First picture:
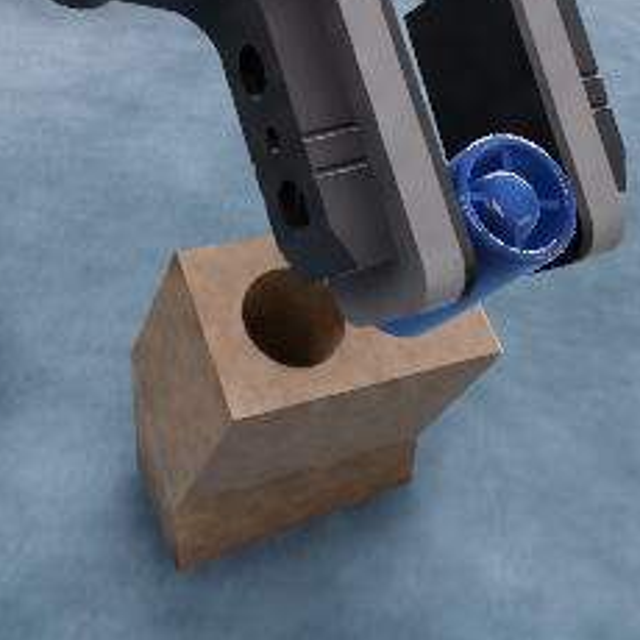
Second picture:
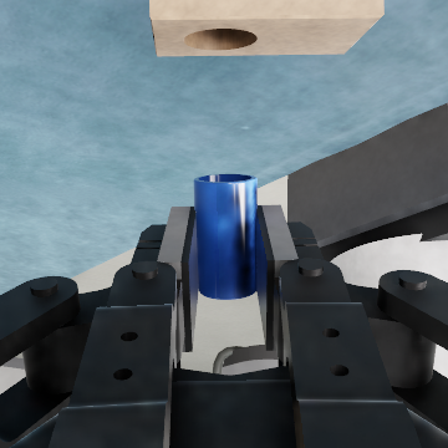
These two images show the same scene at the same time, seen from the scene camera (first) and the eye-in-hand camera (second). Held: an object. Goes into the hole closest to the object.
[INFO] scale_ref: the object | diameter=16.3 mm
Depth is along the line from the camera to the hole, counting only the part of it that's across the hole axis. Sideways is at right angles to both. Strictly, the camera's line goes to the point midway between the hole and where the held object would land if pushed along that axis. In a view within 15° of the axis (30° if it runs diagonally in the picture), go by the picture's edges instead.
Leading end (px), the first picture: (398, 278)
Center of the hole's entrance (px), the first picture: (294, 316)
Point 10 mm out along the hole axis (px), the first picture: (313, 286)
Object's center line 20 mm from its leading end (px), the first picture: (473, 228)
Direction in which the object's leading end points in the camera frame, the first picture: [-0.37, 0.42, 0.83]
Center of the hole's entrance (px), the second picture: (220, 40)
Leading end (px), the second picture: (225, 177)
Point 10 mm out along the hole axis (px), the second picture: (221, 82)
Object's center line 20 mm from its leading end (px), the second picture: (227, 253)
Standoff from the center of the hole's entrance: 0.0318 m
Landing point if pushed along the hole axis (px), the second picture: (221, 52)
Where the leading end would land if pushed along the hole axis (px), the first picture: (323, 376)

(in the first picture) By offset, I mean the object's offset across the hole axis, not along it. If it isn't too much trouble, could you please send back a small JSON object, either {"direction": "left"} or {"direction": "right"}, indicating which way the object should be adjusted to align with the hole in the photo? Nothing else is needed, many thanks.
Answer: {"direction": "left"}

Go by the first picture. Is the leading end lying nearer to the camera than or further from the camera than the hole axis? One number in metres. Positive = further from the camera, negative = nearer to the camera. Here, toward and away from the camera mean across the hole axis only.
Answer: -0.0057

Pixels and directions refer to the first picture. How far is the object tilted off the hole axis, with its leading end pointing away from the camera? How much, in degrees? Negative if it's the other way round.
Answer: 7

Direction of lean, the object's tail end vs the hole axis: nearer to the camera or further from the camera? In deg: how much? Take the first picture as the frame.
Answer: 7 deg nearer

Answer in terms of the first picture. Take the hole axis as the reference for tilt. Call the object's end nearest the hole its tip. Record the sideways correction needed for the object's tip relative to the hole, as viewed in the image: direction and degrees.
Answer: Right, 9°

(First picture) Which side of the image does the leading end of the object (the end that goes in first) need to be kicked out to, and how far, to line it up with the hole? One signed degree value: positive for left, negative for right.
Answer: -9°

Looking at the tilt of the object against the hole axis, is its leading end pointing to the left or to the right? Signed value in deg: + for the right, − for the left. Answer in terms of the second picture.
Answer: 0
